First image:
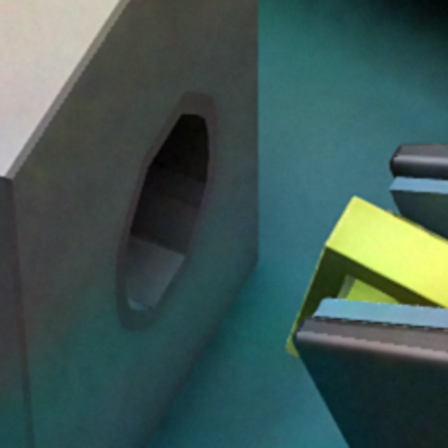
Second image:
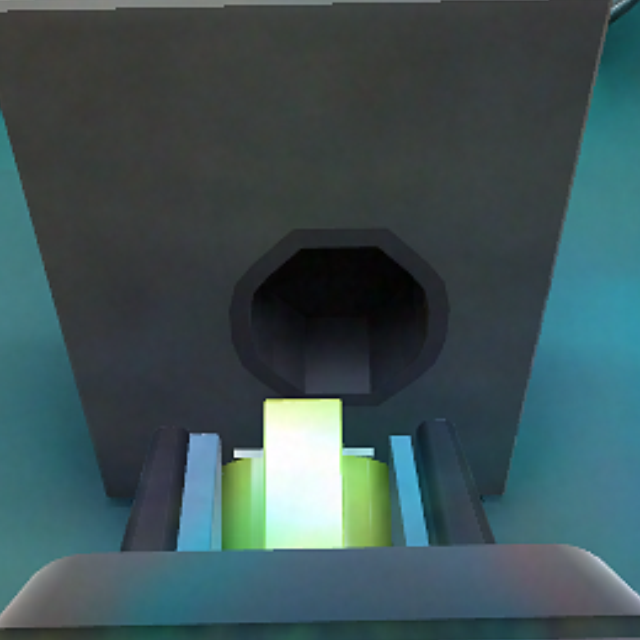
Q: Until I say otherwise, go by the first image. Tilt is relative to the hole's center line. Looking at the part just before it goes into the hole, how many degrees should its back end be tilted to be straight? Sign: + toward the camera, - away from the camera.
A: +10°
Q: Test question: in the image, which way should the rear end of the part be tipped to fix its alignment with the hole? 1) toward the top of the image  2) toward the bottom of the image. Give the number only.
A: 1
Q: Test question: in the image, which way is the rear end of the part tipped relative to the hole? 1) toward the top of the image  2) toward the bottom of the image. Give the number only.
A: 2
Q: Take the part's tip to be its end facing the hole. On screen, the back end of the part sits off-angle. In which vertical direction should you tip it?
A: Up
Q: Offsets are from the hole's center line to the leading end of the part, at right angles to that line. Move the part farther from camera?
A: Yes
